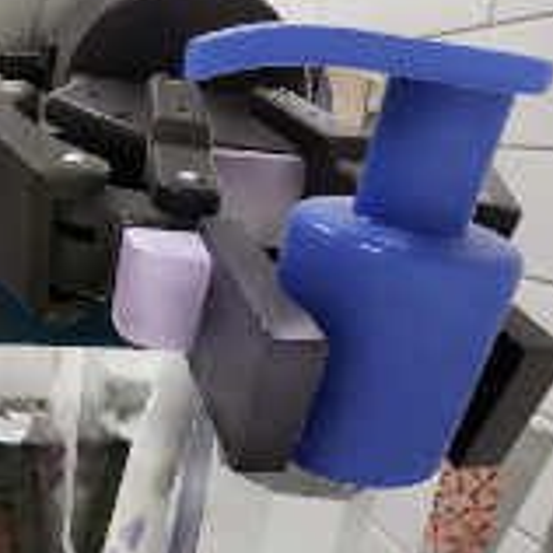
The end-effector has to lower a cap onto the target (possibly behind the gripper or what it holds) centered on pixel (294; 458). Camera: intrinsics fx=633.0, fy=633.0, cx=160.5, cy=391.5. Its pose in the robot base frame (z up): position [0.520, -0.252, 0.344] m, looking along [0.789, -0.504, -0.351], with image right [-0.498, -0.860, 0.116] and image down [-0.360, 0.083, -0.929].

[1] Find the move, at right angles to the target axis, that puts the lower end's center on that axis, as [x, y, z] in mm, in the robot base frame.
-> [0.8, 7.4, 0.0]

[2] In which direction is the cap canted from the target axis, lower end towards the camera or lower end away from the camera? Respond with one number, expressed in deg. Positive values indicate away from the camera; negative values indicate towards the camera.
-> +9

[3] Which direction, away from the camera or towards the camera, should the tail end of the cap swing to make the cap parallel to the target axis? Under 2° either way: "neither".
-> away

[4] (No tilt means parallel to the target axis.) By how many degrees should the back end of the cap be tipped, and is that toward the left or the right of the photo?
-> 4°, toward the left.

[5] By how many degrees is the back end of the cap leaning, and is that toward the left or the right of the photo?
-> 4°, toward the right.

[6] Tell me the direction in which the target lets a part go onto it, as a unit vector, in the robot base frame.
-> [0.00, 0.00, -1.00]

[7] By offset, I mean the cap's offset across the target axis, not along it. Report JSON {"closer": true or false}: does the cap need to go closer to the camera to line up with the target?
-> {"closer": true}

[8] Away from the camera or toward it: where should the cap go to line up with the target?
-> Toward it

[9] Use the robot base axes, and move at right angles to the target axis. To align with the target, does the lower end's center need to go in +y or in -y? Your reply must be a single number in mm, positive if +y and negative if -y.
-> +7.4

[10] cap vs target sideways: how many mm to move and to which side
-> 5.6 mm, left

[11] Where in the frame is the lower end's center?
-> [340, 426]

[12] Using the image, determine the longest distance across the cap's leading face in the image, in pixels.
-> 207 px

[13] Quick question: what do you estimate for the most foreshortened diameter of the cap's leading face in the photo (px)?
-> 99 px

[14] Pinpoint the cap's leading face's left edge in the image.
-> [243, 398]

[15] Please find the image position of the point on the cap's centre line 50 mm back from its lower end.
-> [459, 60]

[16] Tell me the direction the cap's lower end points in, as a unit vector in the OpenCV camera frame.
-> [-0.13, 0.86, 0.50]

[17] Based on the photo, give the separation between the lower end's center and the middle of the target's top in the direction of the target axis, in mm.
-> 4.8 mm

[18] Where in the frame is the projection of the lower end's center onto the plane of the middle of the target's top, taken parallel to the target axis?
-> [333, 454]

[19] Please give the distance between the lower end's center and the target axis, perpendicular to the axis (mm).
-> 7.4 mm
